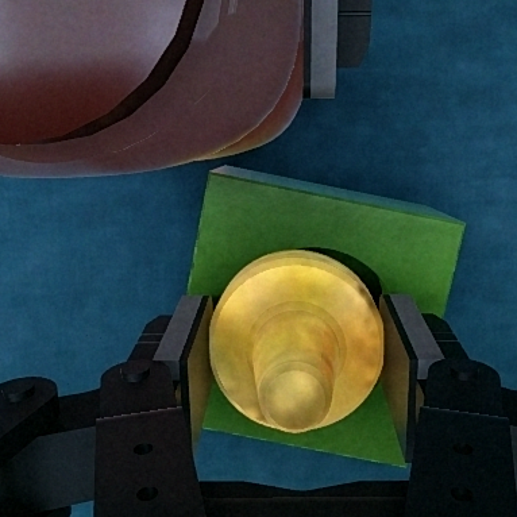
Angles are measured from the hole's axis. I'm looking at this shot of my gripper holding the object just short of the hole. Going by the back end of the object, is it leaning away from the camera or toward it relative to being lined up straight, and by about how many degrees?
Toward the camera, 3°
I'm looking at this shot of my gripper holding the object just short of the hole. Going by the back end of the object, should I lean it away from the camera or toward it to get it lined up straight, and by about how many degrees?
Away from the camera, 3°
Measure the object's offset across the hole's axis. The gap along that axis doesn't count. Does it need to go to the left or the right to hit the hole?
right
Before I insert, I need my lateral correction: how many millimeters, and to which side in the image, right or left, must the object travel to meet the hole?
4.4 mm, right
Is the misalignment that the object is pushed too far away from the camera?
No
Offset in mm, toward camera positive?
1.2 mm
